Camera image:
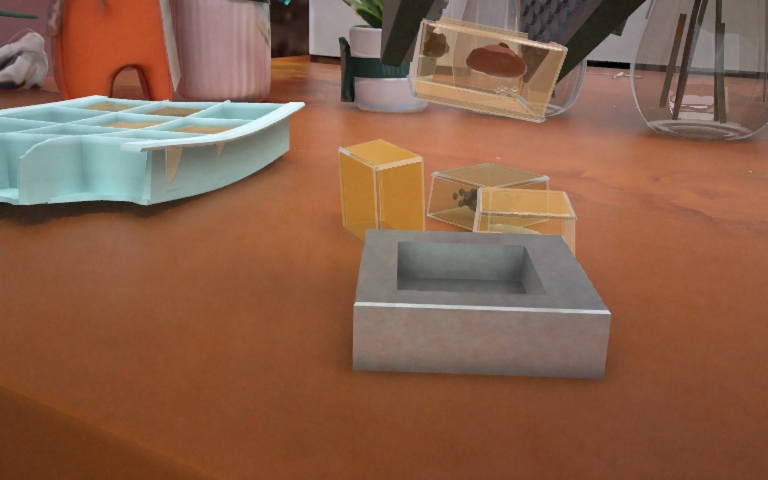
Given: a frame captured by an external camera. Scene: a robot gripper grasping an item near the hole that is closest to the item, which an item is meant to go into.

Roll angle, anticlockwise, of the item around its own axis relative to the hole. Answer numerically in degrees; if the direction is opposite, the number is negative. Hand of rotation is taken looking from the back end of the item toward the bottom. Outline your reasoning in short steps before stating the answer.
Across its bottom, its midline runs from [407, 88] to [531, 112]
Matched to the hole, that would run from [407, 88] to [532, 112]
So it's rolled about 2° anticlockwise
Final answer: 2
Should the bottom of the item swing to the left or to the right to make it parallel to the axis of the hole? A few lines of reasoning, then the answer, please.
Bottom at [470, 100]
10 mm back along its center line: [480, 55]
If it were straight, that would be at [472, 54]
The difference has a component of 7.5 px to the right
At about 4.61 px/mm, that's 7.5 / 4.61 = 1.6 mm
Its back end leans asin(1.6 / 10) = 9° that way, so its bottom points to the left
Final answer: right
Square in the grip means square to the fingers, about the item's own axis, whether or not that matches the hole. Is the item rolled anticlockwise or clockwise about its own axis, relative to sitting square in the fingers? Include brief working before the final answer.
Across its bottom, its midline runs from [407, 88] to [531, 112]
Square in the fingers, that would run from [409, 90] to [529, 110]
So it's rolled about 9° clockwise
Final answer: clockwise
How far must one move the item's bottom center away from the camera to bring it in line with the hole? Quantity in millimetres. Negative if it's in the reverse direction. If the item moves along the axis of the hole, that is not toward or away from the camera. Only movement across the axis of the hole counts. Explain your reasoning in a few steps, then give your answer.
Bottom at [470, 100], hole at [466, 265]
Gap along the axis ≈ 37.5 mm
Pushed straight in, it lands at [460, 260]
Its miss has a component of 4.9 px further from the camera
Scale that way ≈ 1.38 px/mm
Offset = 4.9 / 1.38 = 3.6 mm
Final answer: -3.6
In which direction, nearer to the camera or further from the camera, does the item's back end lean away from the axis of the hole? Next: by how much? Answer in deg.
0°
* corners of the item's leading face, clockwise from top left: [405, 79], [519, 101], [545, 125], [410, 99]
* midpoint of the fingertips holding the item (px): [471, 28]
